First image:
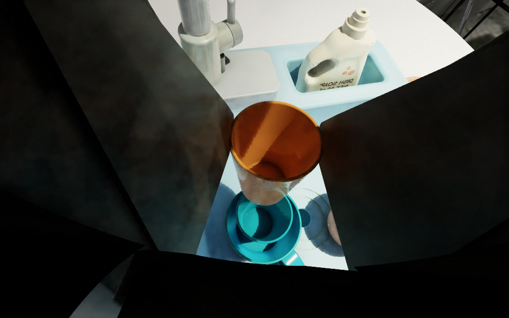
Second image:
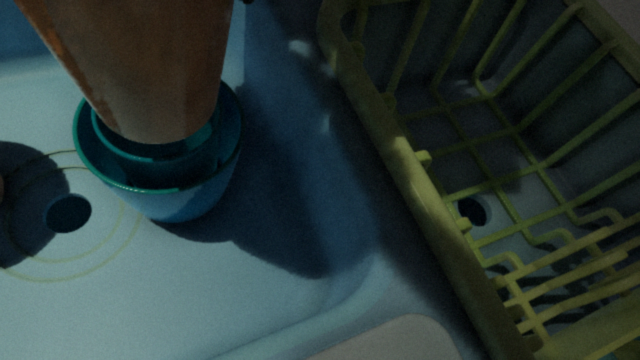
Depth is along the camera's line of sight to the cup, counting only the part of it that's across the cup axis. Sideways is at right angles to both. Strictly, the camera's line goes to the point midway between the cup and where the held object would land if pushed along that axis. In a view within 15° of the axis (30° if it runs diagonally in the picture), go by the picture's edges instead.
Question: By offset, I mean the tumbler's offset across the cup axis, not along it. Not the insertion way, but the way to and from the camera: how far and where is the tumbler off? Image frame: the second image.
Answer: 15 mm too close to the camera
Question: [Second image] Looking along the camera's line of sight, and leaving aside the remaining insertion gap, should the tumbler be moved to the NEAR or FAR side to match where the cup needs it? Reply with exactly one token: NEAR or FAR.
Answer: FAR
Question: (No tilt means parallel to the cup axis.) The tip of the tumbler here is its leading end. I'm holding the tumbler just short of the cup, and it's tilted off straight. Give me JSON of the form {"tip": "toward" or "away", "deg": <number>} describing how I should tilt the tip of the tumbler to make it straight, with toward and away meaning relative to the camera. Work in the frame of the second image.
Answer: {"tip": "toward", "deg": 4}
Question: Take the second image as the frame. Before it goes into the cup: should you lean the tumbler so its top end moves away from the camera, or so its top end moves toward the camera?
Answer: away
